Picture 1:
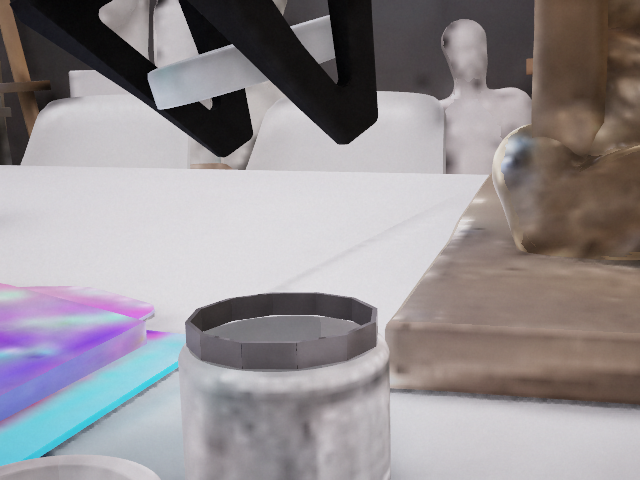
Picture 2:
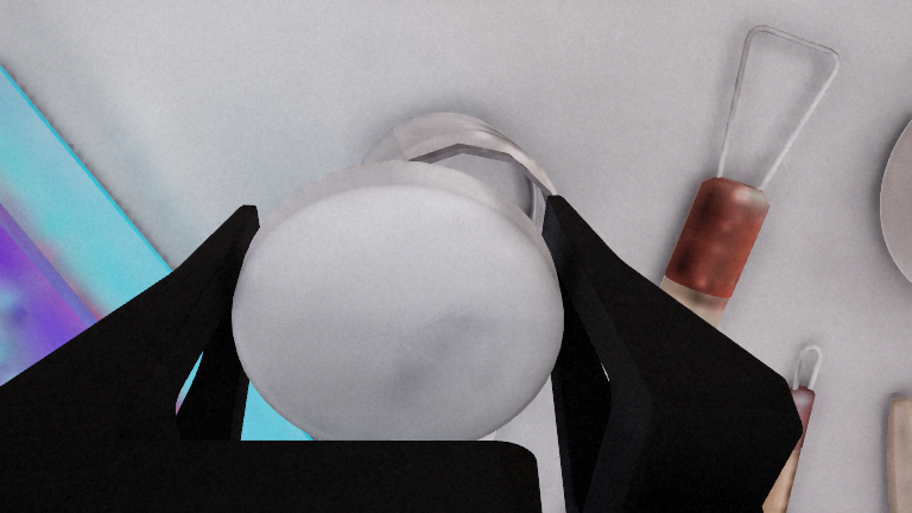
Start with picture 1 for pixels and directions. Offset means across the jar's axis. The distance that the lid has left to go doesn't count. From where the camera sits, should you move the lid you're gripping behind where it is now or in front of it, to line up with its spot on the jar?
In front

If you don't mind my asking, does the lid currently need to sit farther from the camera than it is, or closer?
closer

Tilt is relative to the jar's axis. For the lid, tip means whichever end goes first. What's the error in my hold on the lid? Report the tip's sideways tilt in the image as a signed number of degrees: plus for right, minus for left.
15°

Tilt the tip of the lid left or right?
Left

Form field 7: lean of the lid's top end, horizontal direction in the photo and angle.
Left, 15°

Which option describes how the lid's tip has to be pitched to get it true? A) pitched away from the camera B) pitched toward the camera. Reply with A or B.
B

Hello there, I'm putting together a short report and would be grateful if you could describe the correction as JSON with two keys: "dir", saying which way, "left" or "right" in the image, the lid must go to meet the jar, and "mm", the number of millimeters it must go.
{"dir": "right", "mm": 5}

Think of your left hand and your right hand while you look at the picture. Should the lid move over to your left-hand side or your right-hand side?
It should move over to the right-hand side.
